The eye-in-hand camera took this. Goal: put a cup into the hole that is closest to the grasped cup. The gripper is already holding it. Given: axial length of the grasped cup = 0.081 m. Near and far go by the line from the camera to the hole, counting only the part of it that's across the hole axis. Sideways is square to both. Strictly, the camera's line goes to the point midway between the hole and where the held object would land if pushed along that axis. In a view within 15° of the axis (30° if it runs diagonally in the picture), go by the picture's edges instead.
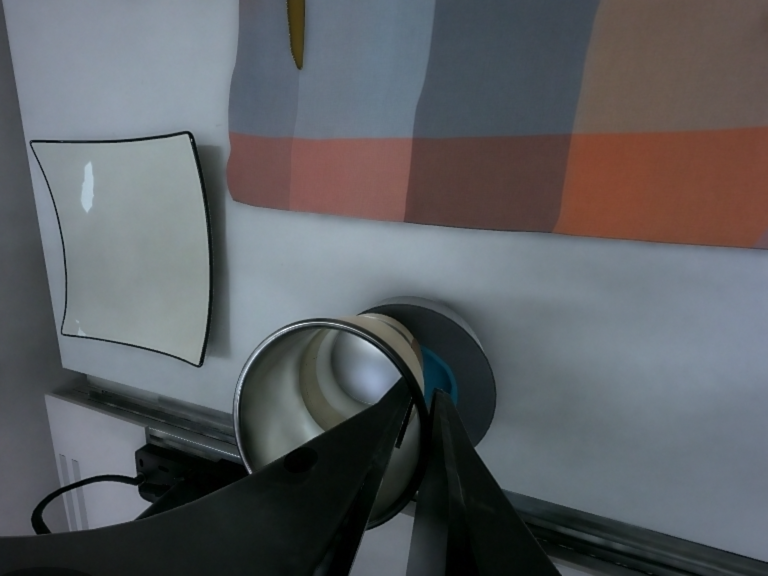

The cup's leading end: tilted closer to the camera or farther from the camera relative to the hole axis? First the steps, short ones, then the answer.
Leading end at (374, 359)
50 mm back along its center line: (350, 389)
If it were straight, that would be at (346, 402)
The difference has a component of 12.4 px closer to the camera
At about 1.73 px/mm, that's 12.4 / 1.73 = 7.2 mm
Its rear end leans asin(7.2 / 50) = 8° that way, so its leading end points farther from the camera
=> Farther
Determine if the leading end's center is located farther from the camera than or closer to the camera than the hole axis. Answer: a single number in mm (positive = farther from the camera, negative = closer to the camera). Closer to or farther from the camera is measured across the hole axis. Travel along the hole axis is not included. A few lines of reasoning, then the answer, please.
Leading end at (374, 359), hole at (401, 389)
Gap along the axis ≈ 5.3 mm
Pushed straight in, it lands at (376, 356)
Its miss has a component of 17.5 px closer to the camera
Scale that way ≈ 1.23 px/mm
Offset = 17.5 / 1.23 = 14.2 mm
=> -14.2
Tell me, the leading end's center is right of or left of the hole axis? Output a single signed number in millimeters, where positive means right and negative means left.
-26.7
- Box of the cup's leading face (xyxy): [332, 314, 419, 405]
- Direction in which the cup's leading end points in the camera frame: [0.20, 0.01, 0.98]
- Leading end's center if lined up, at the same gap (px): (400, 393)
